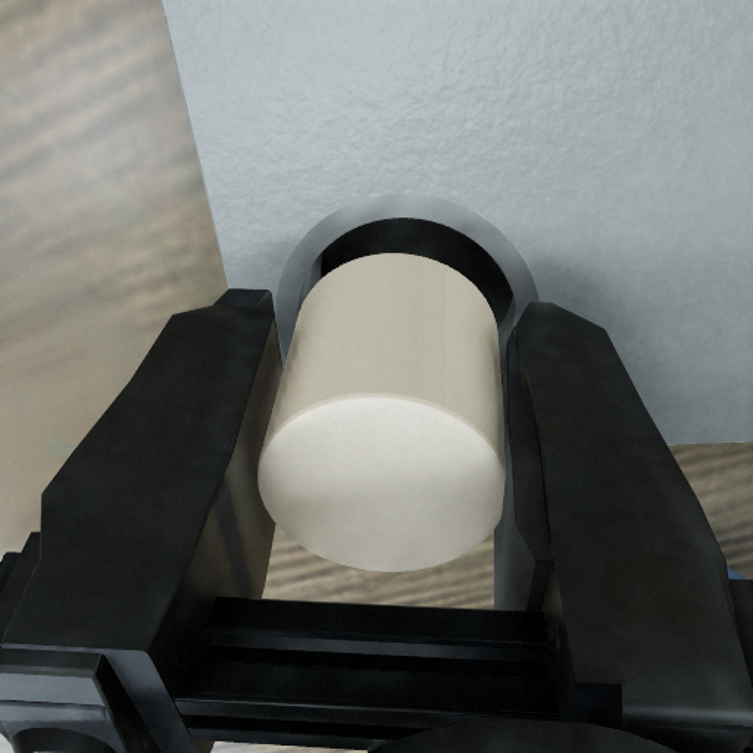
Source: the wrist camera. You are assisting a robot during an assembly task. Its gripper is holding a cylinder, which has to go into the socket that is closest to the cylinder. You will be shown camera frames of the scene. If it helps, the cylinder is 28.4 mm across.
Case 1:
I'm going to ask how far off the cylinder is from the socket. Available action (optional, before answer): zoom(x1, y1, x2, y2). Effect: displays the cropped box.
zoom(120, 180, 530, 590)
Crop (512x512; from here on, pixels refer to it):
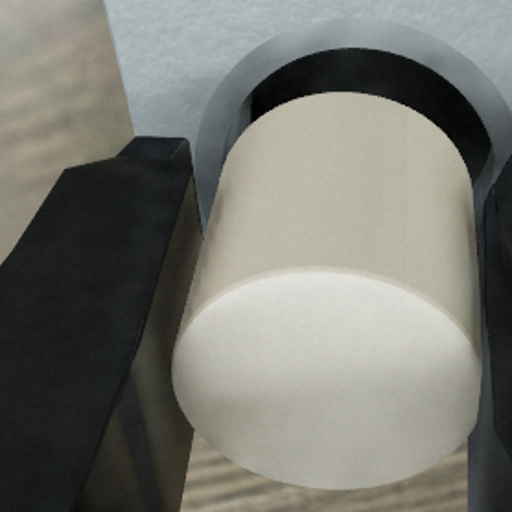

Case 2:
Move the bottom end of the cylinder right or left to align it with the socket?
Right

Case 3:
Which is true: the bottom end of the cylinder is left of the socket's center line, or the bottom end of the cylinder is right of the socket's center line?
Left

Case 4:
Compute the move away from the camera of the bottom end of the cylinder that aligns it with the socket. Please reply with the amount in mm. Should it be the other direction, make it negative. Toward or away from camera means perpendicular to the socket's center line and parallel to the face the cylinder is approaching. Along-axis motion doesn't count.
0

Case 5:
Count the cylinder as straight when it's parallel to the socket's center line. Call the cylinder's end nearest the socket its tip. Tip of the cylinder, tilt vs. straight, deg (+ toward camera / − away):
9°

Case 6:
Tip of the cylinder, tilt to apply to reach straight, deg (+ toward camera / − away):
-9°
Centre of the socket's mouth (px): (356, 181)
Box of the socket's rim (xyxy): [221, 48, 496, 298]
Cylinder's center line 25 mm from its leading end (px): (330, 354)
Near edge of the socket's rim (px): (389, 52)
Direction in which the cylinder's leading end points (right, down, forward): [0.08, -0.62, 0.78]
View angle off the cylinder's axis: 36°
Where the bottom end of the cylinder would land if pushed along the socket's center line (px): (349, 182)
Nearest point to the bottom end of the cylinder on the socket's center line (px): (352, 198)
